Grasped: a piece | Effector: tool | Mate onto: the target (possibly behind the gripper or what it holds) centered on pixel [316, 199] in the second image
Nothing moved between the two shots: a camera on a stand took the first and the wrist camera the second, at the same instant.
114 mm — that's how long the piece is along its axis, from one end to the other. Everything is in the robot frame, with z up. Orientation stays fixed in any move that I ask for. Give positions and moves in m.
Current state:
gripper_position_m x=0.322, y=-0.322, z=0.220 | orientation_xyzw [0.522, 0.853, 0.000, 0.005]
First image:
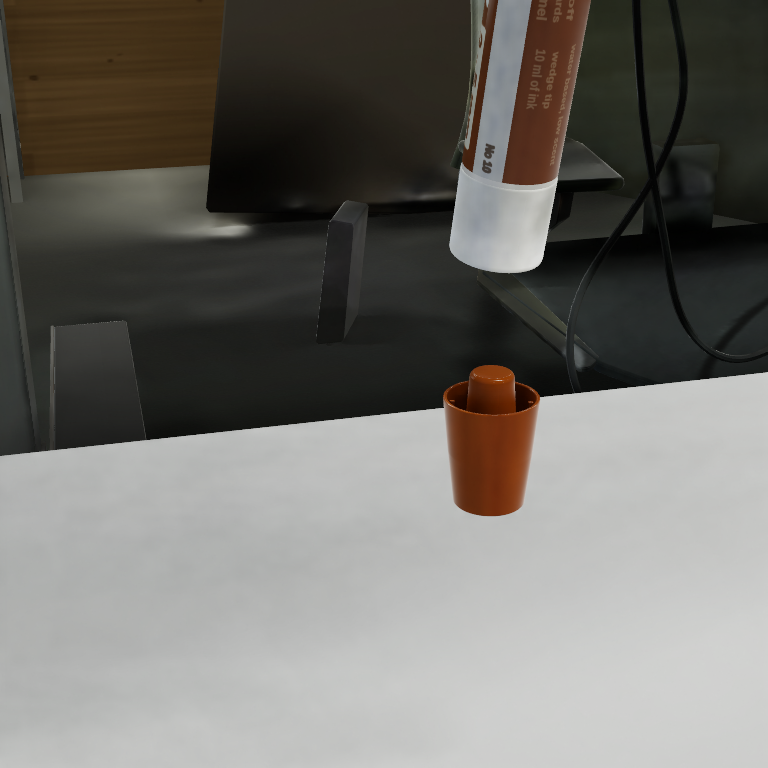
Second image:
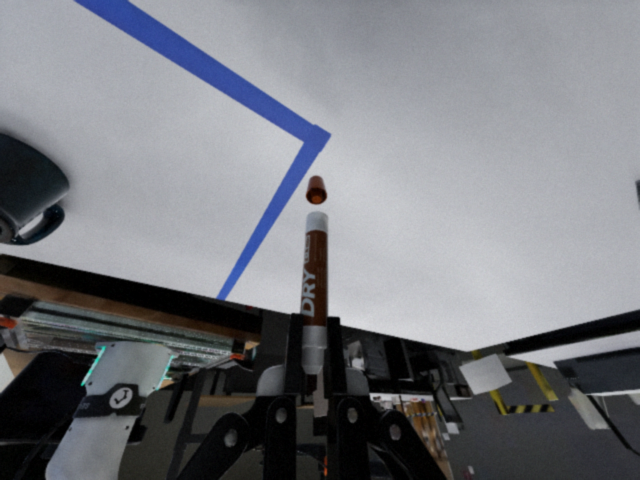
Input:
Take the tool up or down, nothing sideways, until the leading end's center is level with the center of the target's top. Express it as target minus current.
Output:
x=0.000, y=0.000, z=-0.024
